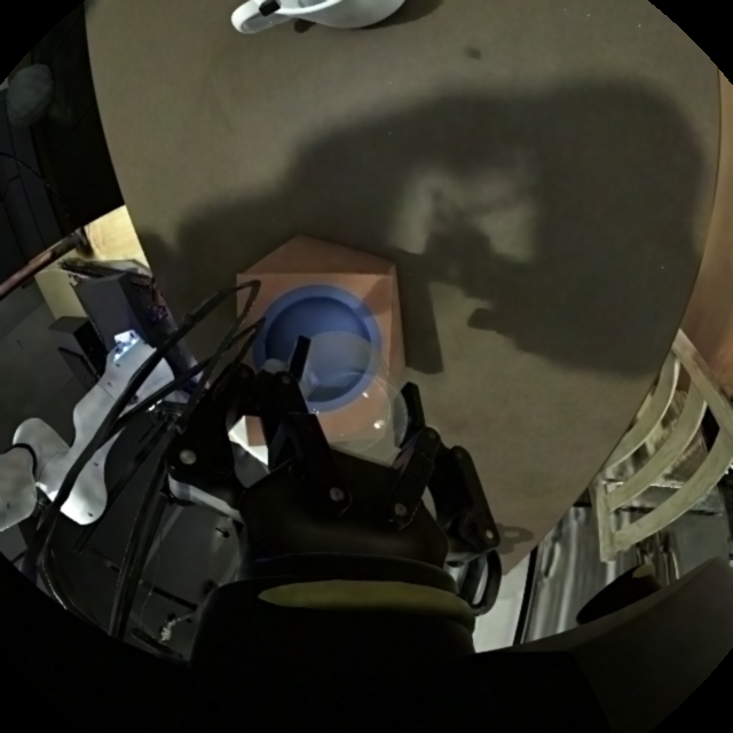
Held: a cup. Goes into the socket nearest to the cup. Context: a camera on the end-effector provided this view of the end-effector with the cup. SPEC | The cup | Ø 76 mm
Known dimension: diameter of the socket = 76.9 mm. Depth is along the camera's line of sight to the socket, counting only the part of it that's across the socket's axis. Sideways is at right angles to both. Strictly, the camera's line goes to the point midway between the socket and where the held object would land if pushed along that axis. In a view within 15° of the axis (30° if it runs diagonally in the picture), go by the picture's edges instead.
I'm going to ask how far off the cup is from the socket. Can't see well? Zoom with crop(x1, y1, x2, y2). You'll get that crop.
crop(210, 230, 510, 530)
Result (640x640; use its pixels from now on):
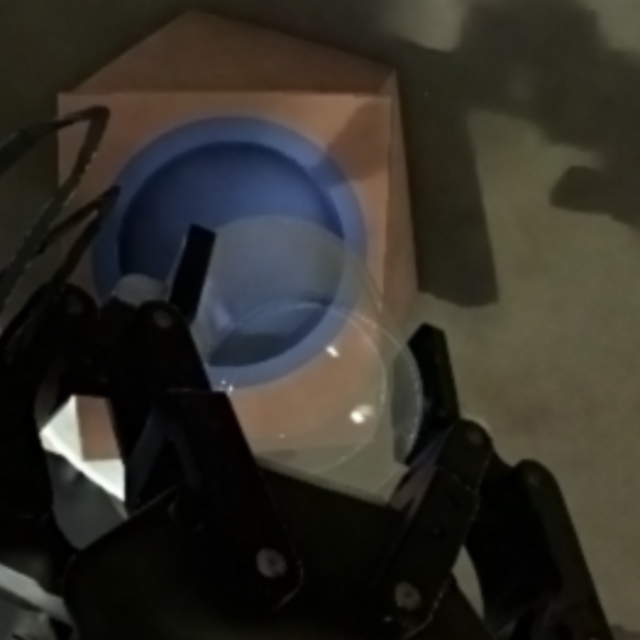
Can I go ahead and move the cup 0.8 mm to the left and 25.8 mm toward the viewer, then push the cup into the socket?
No. Swing the cup's rear end 6° away from the viewer, pivoting on its leading end. Then make that move, and guide it straight in.
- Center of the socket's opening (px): [232, 258]
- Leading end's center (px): [270, 330]
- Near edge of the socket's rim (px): [181, 152]
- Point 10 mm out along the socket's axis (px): [235, 264]
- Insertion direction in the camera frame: [-0.25, -0.25, 0.94]
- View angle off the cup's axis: 14°
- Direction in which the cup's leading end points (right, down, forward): [-0.20, -0.16, 0.97]
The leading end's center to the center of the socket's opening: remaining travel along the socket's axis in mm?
Unclear when looking along the axis: roughly 1 to 25 mm. A look from the side would settle it.
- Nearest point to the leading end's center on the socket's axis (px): [234, 263]
